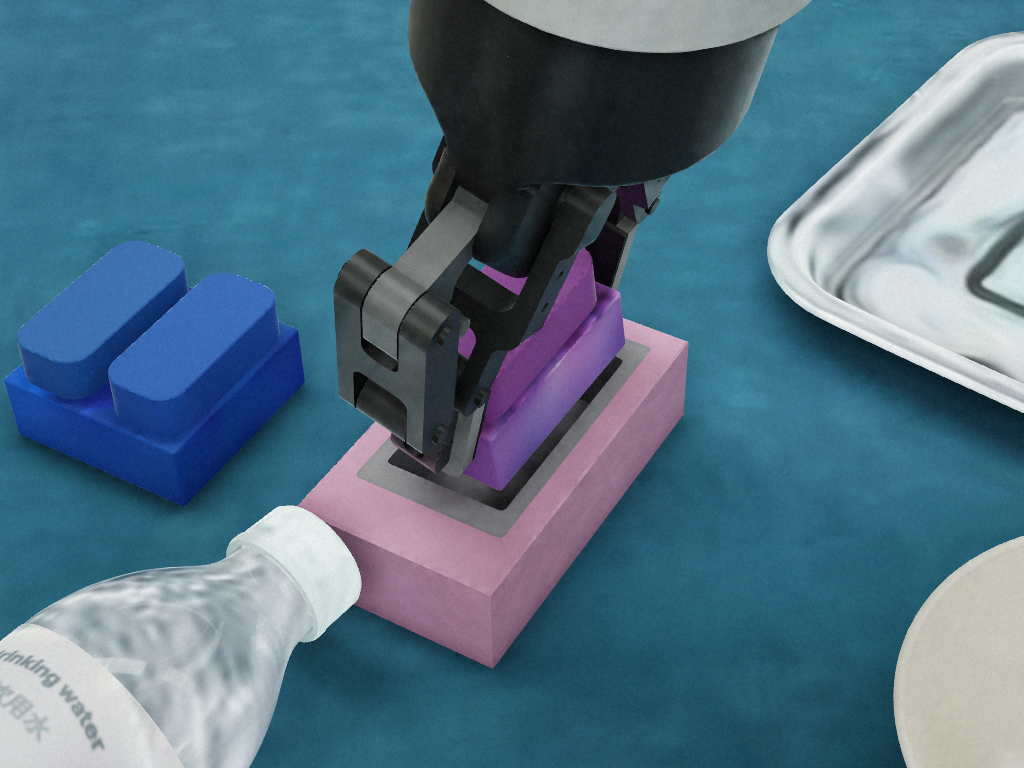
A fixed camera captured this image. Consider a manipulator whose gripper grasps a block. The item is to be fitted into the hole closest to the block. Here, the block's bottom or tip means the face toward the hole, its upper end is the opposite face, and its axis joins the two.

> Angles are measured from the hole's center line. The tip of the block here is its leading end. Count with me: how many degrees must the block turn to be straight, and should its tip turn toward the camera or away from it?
4 degrees, toward the camera.
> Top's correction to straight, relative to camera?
4° away from the camera.
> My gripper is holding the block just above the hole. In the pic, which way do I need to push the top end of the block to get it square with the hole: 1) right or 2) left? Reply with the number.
1
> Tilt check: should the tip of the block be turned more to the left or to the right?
left
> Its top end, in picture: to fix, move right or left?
right
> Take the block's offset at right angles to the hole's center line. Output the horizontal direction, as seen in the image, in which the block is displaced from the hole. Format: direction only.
right
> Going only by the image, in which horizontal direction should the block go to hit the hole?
Leftward
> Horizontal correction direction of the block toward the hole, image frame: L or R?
L
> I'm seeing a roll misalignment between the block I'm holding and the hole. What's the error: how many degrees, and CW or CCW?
5° CW
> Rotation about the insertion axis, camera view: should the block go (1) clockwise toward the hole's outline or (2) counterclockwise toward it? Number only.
2
